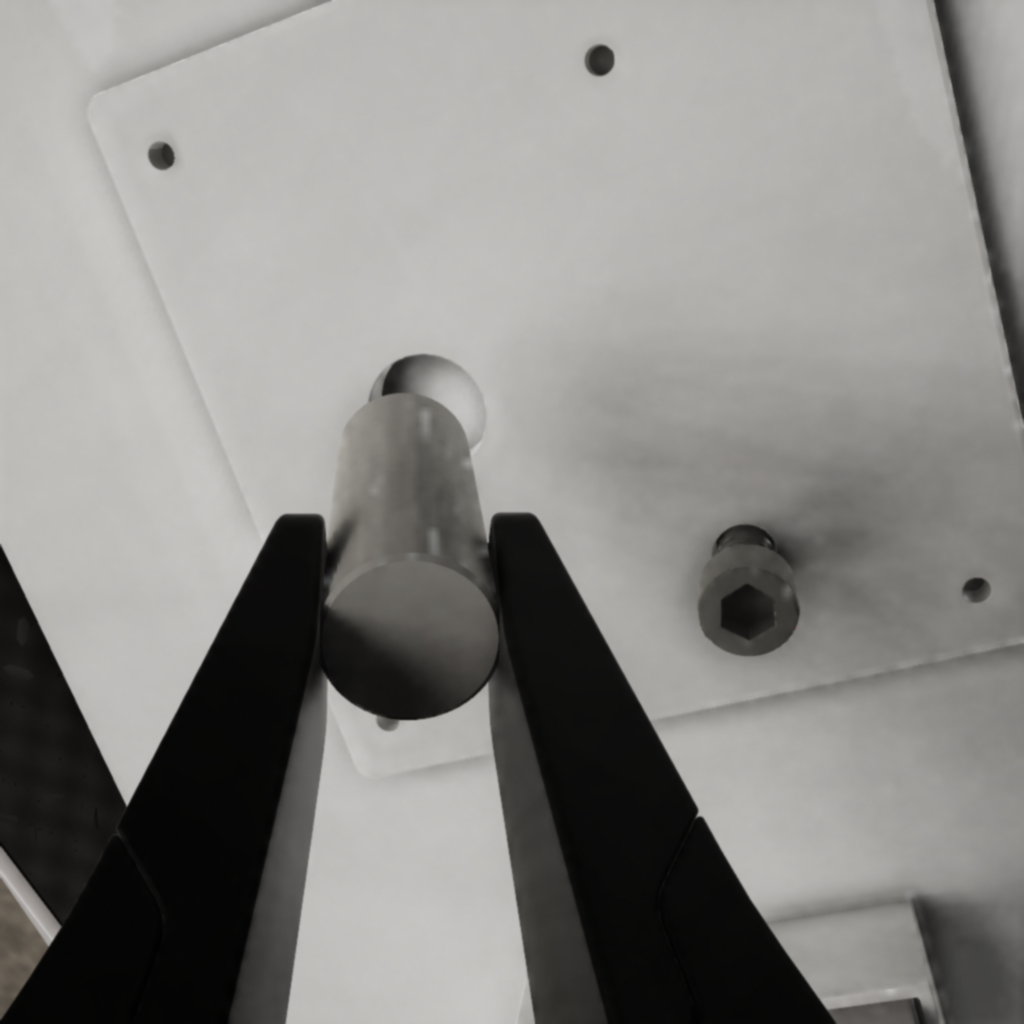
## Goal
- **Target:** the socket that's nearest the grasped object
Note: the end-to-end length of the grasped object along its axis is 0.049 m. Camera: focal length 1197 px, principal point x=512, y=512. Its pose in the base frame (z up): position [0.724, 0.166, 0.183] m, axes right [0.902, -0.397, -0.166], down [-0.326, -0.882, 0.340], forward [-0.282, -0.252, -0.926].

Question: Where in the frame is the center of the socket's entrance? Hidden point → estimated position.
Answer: x=427, y=414

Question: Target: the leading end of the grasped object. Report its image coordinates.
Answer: x=403, y=454

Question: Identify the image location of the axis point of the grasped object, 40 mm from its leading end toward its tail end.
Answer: x=408, y=595

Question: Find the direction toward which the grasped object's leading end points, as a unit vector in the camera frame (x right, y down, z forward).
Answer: [-0.09, -0.37, 0.92]

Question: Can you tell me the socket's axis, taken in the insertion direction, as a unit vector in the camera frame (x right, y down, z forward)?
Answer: [0.17, -0.34, 0.93]

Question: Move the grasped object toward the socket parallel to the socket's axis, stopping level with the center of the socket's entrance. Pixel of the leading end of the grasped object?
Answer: x=446, y=404

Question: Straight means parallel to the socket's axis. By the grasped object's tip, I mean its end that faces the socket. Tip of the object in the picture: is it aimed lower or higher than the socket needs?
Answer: higher

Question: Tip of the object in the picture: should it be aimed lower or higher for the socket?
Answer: lower

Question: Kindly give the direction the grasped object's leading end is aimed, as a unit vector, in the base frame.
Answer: [-0.23, 0.13, -0.97]

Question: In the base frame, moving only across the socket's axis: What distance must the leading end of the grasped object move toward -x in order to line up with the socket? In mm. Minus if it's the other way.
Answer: 3

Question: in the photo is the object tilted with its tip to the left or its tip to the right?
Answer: left

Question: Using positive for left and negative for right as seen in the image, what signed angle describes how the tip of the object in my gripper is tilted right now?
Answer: 15°

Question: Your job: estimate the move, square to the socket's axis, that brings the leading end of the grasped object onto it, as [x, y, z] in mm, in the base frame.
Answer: [-3.2, -0.3, 0.0]

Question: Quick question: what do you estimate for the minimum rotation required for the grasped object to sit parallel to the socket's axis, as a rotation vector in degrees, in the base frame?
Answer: [-8, -13, 0]

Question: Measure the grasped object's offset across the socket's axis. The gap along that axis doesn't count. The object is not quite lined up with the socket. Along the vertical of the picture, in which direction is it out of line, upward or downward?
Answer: Upward
